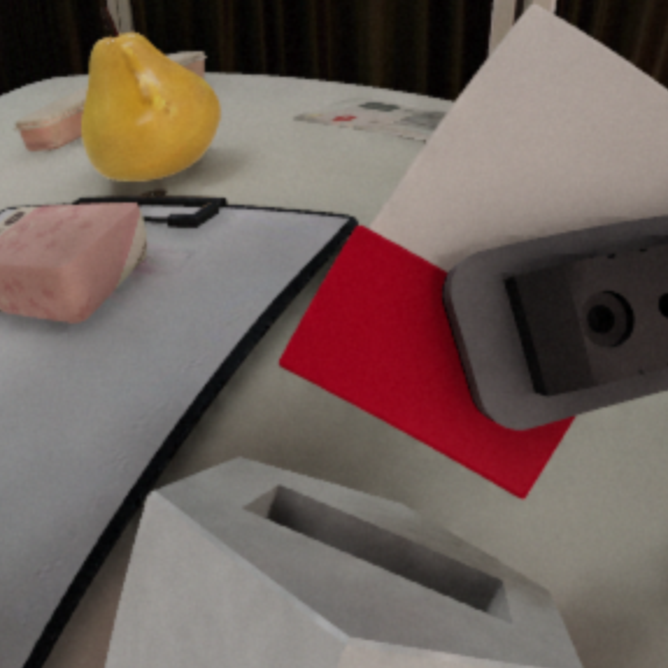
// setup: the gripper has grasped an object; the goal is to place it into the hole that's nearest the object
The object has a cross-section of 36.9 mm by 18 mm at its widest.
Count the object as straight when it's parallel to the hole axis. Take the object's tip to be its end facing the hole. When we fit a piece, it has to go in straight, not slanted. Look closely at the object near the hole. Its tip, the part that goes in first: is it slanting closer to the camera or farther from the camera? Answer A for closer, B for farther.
A
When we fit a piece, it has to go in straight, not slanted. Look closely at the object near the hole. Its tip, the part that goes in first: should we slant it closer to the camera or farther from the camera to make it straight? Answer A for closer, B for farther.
B
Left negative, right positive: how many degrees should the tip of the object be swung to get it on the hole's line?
6.4°
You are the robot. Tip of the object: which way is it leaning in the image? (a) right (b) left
b
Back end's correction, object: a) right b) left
b
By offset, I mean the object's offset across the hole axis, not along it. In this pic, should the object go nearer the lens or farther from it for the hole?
Nearer
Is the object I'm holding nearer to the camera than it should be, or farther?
It's farther than it should be.
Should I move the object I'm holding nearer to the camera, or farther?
I should move it nearer.
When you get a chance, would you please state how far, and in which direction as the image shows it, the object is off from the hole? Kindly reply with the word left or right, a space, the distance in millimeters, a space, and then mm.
left 4.8 mm
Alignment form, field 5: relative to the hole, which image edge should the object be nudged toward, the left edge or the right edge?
Right edge
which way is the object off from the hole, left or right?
left
